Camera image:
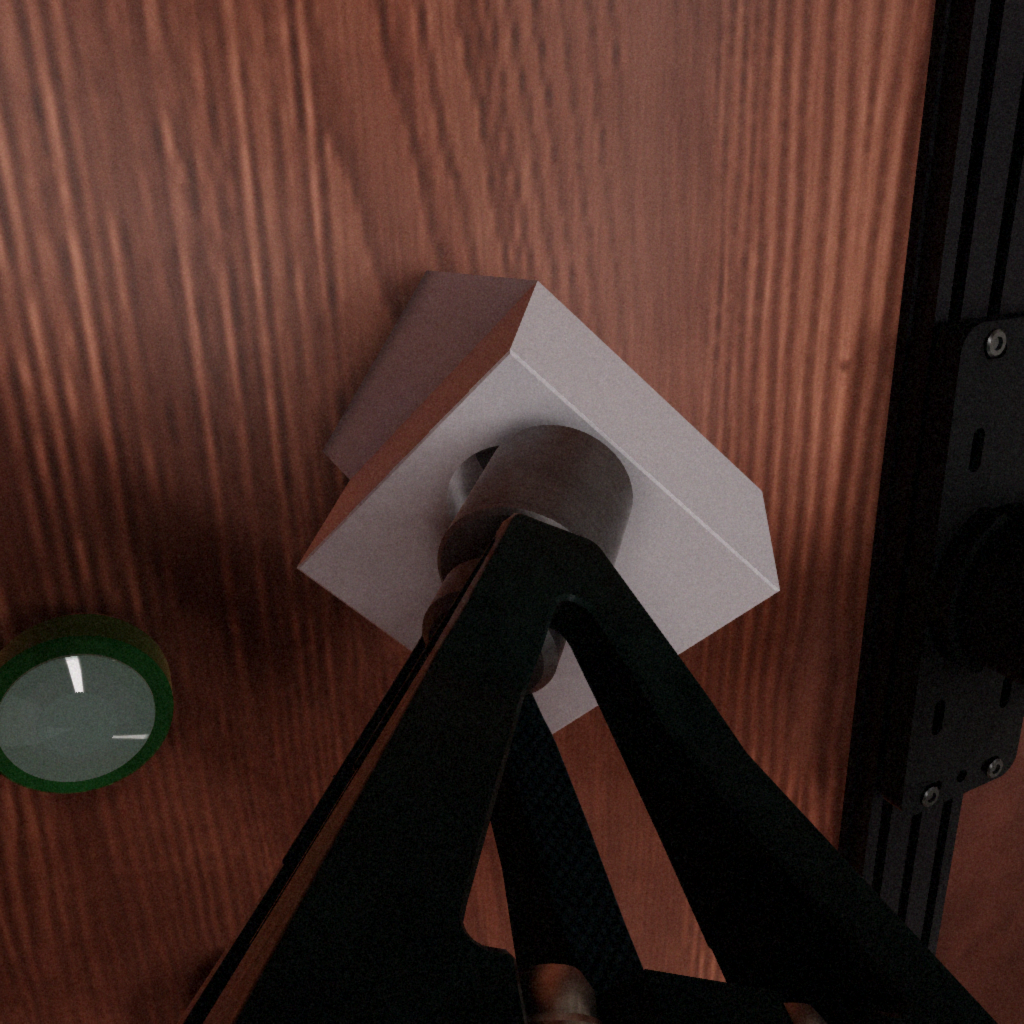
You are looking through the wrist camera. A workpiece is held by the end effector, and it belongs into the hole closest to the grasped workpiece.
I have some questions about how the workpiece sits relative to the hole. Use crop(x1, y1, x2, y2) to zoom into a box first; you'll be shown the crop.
crop(410, 240, 860, 690)
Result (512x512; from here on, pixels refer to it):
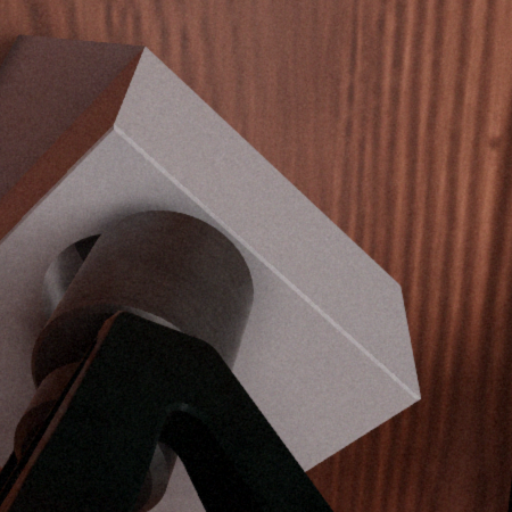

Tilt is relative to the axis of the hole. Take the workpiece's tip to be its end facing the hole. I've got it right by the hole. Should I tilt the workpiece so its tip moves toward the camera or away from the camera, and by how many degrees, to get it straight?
Tip away from the camera, 2.4°

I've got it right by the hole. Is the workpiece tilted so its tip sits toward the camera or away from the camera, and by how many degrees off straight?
Tip toward the camera, 2.4°

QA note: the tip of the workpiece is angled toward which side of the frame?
Right

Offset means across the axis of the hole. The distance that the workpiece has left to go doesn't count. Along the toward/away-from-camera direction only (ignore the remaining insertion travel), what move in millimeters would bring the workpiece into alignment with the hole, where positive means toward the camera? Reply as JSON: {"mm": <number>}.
{"mm": -10.0}

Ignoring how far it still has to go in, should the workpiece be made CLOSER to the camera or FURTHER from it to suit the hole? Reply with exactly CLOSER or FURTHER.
FURTHER

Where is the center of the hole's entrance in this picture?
[122, 305]

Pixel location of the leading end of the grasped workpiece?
[170, 283]

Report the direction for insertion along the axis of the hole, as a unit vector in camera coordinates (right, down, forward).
[0.15, -0.55, 0.82]

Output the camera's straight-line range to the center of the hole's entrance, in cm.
15.0 cm

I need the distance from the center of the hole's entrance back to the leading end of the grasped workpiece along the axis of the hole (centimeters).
0.58

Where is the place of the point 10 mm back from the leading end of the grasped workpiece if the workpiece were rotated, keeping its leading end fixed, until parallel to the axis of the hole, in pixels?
[162, 320]

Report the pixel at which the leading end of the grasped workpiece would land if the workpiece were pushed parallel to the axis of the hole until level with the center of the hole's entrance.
[174, 263]

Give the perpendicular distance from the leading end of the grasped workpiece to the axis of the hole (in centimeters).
1.19
